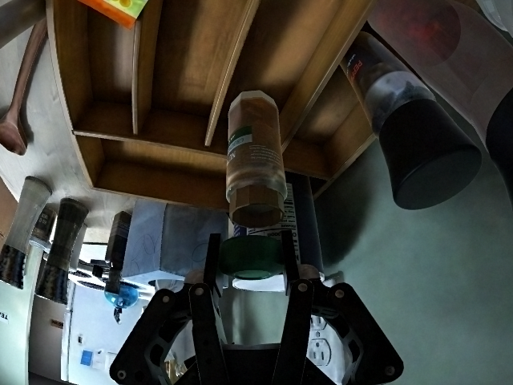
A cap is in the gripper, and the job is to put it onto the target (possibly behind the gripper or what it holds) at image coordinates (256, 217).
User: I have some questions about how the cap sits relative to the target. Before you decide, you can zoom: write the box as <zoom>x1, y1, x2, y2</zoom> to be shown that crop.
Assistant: <zoom>210, 150, 330, 270</zoom>
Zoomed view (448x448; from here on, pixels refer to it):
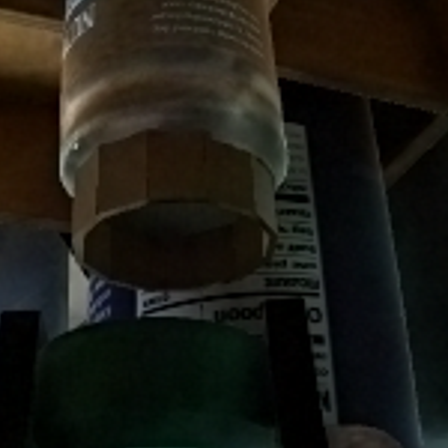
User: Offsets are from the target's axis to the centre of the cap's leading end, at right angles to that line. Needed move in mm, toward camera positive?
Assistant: 10.2 mm
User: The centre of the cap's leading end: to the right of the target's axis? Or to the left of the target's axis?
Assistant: left
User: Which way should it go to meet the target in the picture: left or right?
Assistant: Right
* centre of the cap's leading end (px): [155, 363]
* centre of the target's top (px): [174, 250]
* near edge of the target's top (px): [174, 196]
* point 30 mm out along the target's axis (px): [179, 420]
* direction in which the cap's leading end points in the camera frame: [-0.02, -0.82, 0.57]
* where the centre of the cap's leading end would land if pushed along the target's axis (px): [153, 276]
